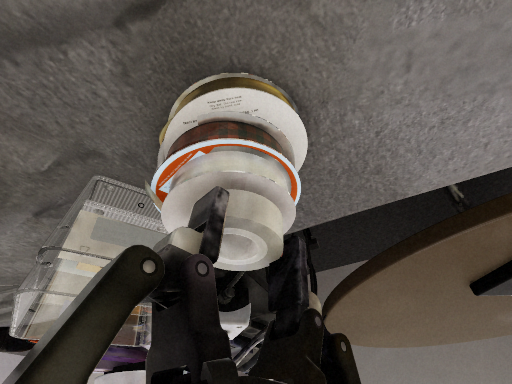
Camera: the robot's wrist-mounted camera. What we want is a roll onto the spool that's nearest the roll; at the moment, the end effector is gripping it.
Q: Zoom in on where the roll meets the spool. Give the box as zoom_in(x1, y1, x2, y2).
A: zoom_in(120, 60, 390, 330)
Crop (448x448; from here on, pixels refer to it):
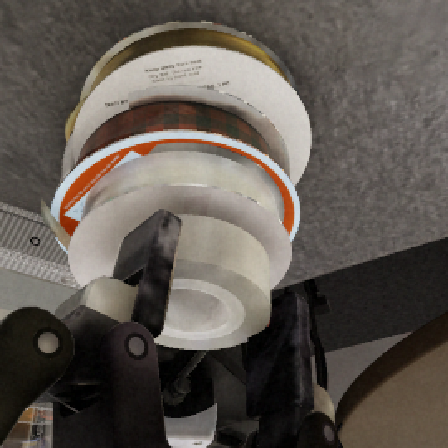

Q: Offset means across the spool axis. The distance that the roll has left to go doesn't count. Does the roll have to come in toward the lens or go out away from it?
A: out

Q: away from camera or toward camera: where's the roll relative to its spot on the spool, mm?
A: toward camera, 8.3 mm

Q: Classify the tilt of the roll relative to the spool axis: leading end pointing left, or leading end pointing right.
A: Right

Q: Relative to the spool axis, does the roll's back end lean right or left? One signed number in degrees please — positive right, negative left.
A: -8

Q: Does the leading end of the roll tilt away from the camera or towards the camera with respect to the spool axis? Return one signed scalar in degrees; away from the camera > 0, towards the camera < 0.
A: +1

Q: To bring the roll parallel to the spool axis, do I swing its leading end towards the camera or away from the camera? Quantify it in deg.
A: 1 deg towards
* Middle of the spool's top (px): (182, 264)
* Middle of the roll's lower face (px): (194, 266)
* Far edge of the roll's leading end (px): (194, 307)
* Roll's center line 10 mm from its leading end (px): (191, 290)
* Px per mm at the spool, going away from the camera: 1.6
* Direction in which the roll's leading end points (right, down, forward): [0.06, -0.73, 0.68]
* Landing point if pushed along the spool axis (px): (194, 250)
